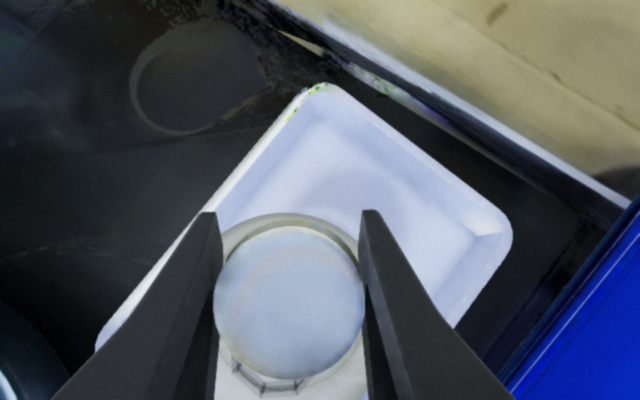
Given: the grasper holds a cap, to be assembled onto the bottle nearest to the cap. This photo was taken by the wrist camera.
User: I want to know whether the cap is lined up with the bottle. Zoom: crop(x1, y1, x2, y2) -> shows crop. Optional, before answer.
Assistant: crop(160, 90, 470, 400)
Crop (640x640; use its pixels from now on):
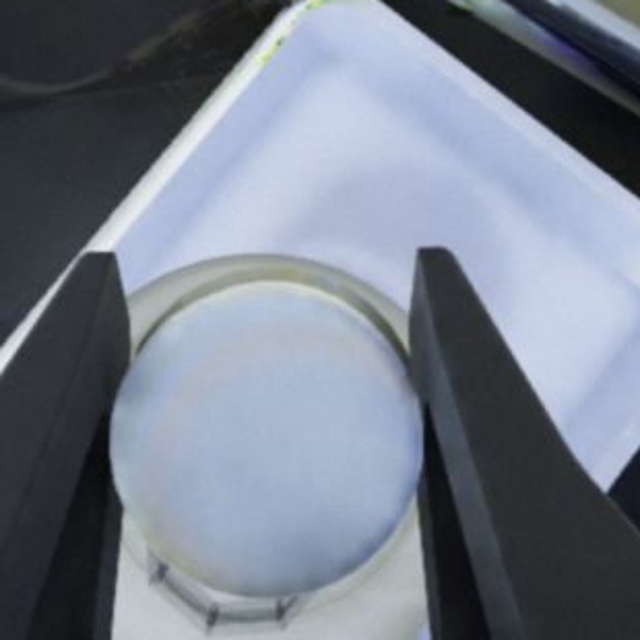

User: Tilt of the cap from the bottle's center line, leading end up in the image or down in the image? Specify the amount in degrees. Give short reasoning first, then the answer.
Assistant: Leading end at [272, 416]
10 mm back along its center line: [269, 430]
If it were straight, that would be at [271, 419]
The difference has a component of 10.6 px down in the image
At about 10.09 px/mm, that's 10.6 / 10.09 = 1.1 mm
Its rear end leans asin(1.1 / 10) = 6° that way, so its leading end points up in the image
So: up, 6 degrees

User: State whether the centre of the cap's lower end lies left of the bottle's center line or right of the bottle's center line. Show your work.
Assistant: Leading end at [272, 416], bottle at [239, 538]
Gap along the axis ≈ 22.9 mm
Pushed straight on, it lands at [273, 409]
Its miss has a component of 32.9 px right
Scale that way ≈ 7.75 px/mm
Offset = 32.9 / 7.75 = 4.2 mm
So: right

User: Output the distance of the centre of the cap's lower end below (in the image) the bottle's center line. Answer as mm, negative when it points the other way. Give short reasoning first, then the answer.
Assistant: Leading end at [272, 416], bottle at [239, 538]
Gap along the axis ≈ 22.9 mm
Pushed straight on, it lands at [273, 409]
Its miss has a component of 128.9 px up in the image
Scale that way ≈ 7.9 px/mm
Offset = 128.9 / 7.9 = 16.3 mm
So: -16.3

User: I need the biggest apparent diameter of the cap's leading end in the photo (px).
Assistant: 300 px

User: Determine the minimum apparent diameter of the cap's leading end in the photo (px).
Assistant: 295 px

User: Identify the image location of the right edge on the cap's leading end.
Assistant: [421, 416]

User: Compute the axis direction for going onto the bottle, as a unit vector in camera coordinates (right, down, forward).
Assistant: [-0.04, 0.13, 0.99]

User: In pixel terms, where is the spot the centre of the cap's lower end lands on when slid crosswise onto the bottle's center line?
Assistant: [231, 570]

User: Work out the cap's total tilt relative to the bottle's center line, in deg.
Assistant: 6 degrees
